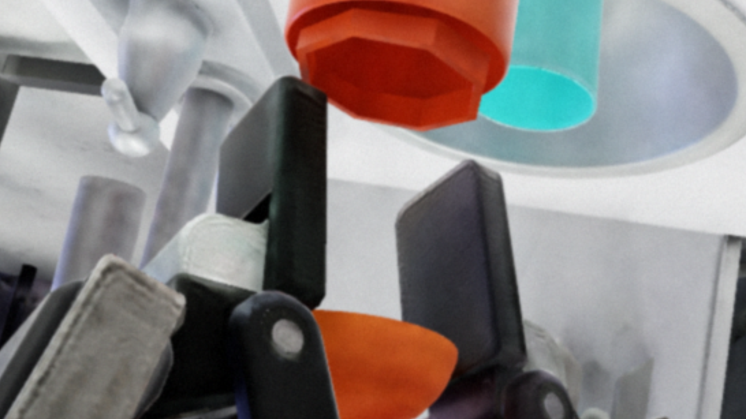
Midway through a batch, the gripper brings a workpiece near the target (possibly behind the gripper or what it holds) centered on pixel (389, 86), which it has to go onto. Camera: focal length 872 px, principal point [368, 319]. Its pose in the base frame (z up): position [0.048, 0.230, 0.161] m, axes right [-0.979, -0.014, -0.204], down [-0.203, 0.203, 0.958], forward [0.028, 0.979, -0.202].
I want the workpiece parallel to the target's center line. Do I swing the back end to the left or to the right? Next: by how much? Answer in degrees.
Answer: 5° left
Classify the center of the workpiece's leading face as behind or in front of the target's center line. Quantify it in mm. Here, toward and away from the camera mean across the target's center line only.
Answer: 12.6 mm behind
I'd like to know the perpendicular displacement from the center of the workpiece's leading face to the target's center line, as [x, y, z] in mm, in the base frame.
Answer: [1.0, -12.6, 0.0]
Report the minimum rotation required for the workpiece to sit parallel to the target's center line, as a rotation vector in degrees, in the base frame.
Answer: [-6, 6, 0]
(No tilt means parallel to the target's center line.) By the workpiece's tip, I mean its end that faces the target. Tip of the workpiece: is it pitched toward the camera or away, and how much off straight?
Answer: Away, 6°
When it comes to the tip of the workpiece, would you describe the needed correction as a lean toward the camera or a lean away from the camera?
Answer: Toward
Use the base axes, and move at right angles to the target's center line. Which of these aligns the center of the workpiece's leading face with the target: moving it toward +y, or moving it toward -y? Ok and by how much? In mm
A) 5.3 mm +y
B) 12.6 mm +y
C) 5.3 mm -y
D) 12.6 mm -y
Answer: D
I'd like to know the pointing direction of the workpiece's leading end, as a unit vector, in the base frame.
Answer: [0.10, 0.10, -0.99]
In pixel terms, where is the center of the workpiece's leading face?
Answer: [344, 342]
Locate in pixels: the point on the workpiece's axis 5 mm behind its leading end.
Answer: [340, 373]
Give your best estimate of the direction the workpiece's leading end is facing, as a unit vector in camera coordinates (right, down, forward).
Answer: [0.11, -0.95, 0.31]
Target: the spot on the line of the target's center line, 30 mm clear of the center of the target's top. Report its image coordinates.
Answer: [347, 275]
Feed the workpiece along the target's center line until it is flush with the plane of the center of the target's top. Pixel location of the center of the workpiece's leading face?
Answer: [392, 123]
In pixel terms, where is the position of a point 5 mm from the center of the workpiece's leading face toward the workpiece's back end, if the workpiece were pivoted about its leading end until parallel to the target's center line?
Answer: [337, 373]
